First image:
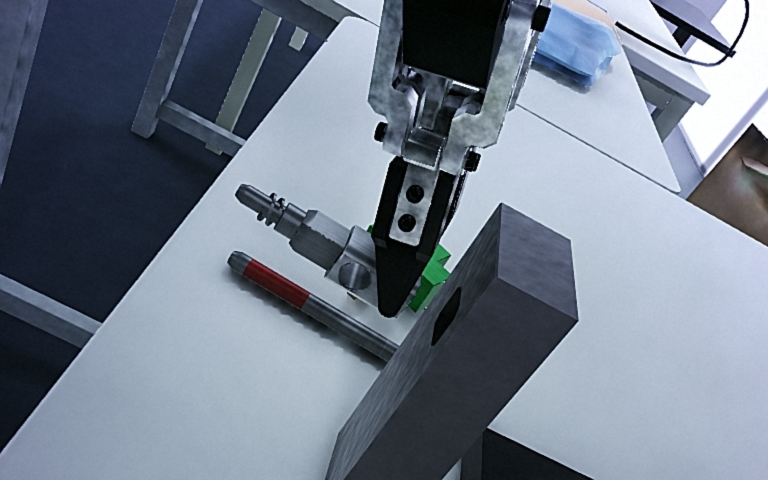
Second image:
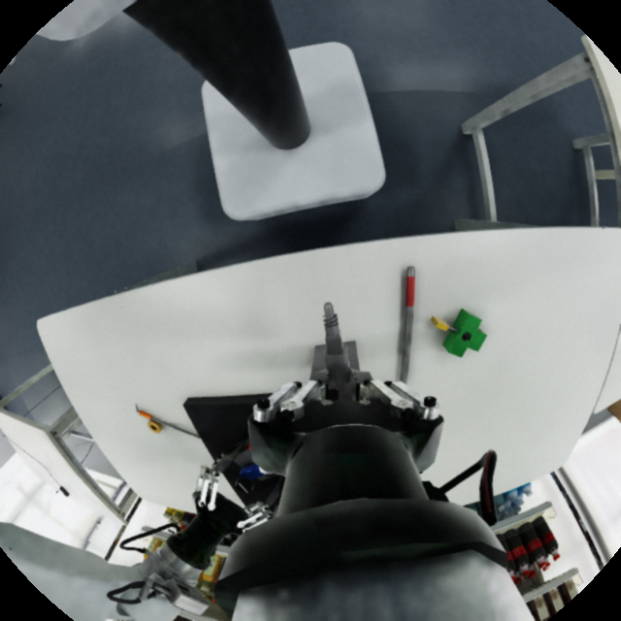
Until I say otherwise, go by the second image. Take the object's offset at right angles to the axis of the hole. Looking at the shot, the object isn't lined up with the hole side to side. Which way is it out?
Right
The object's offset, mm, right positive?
13.0 mm
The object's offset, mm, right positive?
13.0 mm
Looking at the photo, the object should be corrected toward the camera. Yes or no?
Yes
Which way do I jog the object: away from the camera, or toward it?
toward
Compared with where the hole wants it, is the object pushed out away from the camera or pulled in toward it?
Pushed out
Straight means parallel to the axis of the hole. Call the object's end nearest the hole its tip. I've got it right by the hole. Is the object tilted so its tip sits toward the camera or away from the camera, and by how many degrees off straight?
Tip away from the camera, 4°
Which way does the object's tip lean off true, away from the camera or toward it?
Away
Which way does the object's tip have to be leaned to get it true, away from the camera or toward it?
Toward
